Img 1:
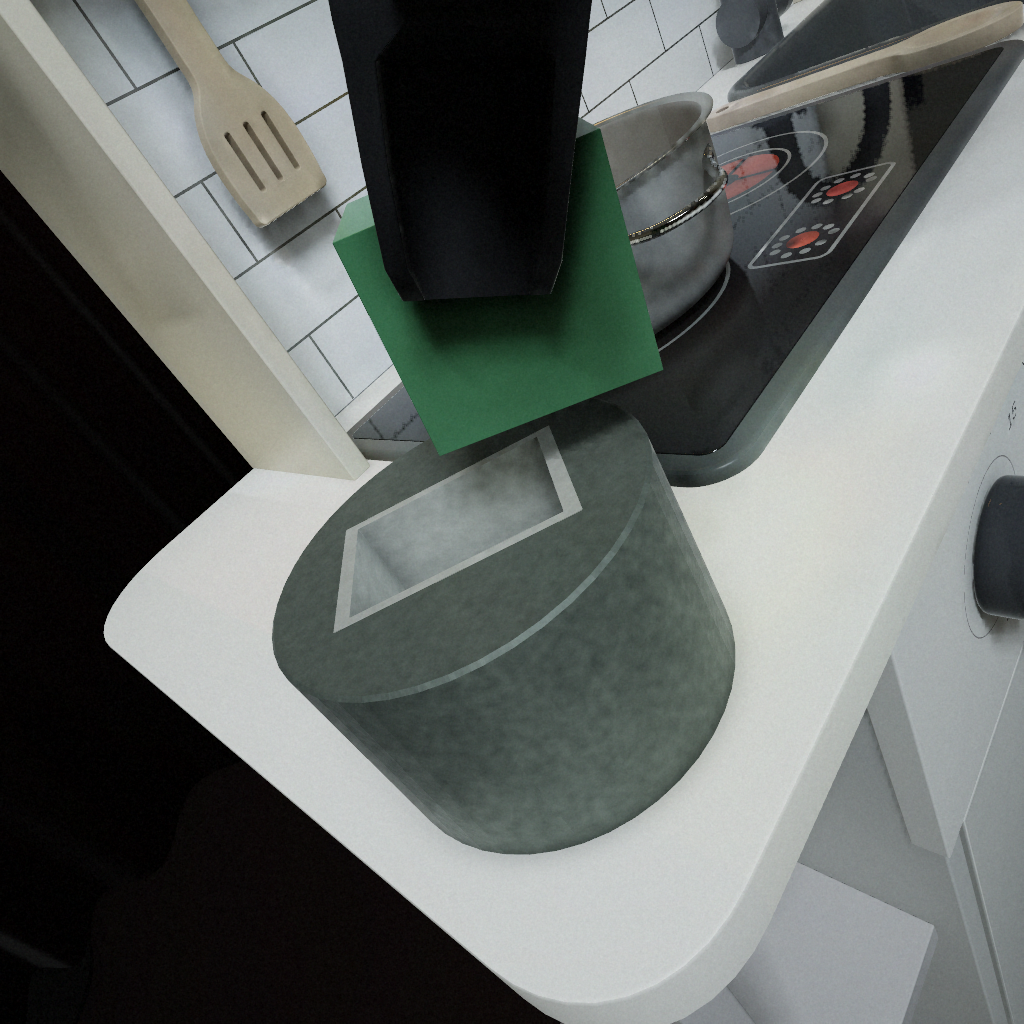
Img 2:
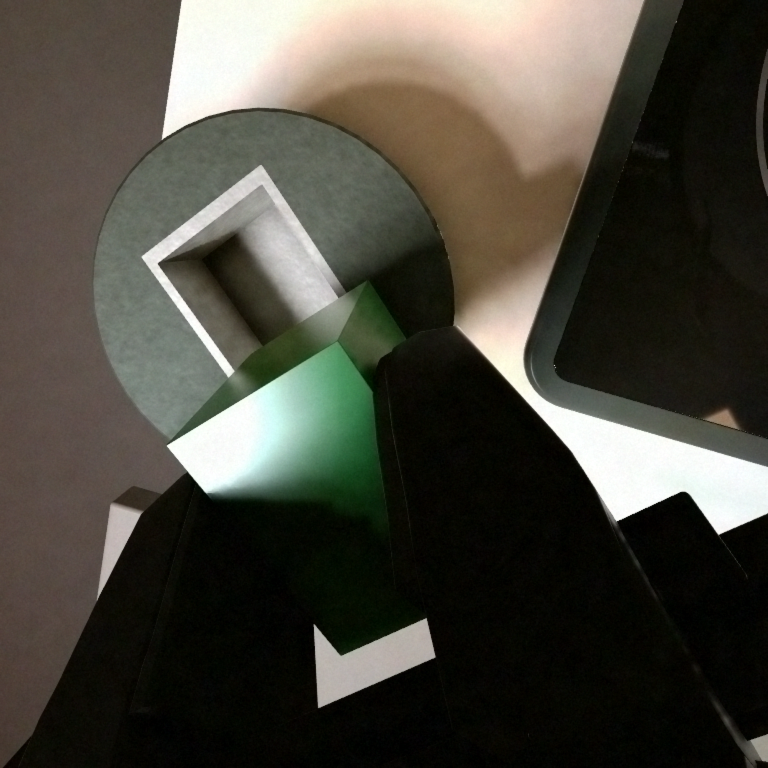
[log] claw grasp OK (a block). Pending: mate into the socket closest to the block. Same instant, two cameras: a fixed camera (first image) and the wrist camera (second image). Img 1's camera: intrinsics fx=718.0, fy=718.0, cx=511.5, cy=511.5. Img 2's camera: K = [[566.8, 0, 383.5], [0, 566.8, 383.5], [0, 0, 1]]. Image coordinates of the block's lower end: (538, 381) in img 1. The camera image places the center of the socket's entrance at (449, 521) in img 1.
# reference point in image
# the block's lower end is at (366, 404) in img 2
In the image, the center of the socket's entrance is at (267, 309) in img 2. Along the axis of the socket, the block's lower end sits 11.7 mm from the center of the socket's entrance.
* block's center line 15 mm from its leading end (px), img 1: (508, 303)
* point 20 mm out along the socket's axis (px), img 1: (388, 433)
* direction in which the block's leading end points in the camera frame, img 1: [0.35, 0.75, 0.56]
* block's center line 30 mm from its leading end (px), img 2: (346, 489)
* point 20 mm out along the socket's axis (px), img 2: (231, 324)
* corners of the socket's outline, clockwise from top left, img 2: (157, 263), (262, 183), (377, 356), (271, 423)
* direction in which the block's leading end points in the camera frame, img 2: [0.07, -0.36, 0.93]
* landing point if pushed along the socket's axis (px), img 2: (374, 387)
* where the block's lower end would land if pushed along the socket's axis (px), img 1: (565, 433)
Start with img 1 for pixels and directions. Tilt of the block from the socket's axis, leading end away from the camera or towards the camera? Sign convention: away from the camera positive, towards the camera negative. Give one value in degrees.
3
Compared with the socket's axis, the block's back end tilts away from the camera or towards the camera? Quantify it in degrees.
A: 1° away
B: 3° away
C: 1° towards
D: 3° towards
D
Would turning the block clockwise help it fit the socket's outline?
No.
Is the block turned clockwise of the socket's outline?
Yes.
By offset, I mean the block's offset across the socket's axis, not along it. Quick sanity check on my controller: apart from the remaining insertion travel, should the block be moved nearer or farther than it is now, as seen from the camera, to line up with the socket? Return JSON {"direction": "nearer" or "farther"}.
{"direction": "nearer"}
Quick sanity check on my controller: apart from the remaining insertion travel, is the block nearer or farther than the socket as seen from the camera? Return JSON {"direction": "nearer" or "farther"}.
{"direction": "farther"}
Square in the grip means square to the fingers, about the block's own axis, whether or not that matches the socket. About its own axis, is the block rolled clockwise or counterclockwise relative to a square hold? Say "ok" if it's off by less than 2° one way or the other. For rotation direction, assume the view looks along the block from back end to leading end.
ok
